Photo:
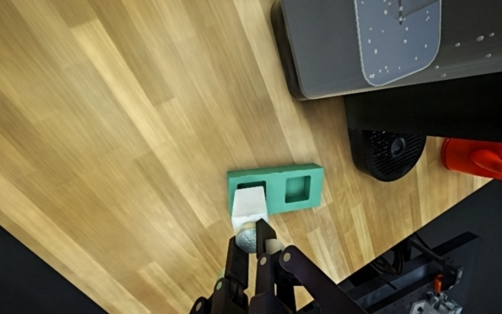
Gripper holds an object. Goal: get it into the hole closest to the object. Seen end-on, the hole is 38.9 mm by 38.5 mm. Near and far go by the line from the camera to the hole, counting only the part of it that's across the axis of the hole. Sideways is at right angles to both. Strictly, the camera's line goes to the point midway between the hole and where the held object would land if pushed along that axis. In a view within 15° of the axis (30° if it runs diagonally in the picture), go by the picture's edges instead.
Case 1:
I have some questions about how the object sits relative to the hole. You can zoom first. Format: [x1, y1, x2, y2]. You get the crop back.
[200, 160, 310, 270]
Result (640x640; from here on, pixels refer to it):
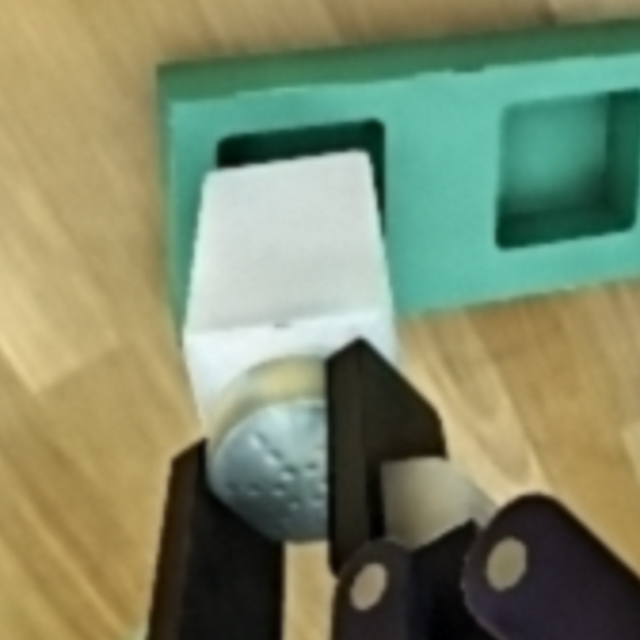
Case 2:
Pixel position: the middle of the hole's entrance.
(303, 206)
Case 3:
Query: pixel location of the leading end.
(297, 224)
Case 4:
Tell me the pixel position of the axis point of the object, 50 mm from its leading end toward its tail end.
(301, 401)
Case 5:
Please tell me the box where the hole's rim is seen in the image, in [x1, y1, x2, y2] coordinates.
[215, 117, 385, 294]
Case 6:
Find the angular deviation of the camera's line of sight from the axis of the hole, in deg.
31 degrees
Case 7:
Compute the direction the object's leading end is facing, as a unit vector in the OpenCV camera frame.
[-0.01, -0.37, 0.93]
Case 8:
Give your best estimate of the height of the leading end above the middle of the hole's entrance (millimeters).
7 mm
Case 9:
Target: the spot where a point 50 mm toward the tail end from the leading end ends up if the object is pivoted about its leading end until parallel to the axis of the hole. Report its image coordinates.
(371, 363)
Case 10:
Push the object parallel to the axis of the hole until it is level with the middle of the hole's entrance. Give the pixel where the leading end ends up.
(289, 210)
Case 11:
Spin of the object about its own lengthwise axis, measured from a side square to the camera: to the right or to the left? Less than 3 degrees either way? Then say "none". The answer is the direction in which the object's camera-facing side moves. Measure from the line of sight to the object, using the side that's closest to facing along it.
left
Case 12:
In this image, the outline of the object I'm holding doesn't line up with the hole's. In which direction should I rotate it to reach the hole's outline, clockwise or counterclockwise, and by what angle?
Clockwise, 9°.
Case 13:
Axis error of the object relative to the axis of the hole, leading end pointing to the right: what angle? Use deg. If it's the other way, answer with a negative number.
16
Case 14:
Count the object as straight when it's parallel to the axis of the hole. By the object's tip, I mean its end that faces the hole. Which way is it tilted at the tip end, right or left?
right
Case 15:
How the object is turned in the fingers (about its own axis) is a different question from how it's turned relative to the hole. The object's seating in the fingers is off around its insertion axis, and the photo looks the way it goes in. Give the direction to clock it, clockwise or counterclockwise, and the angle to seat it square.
counterclockwise, 31°
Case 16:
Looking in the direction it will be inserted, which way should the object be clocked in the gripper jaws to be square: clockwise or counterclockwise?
Counterclockwise
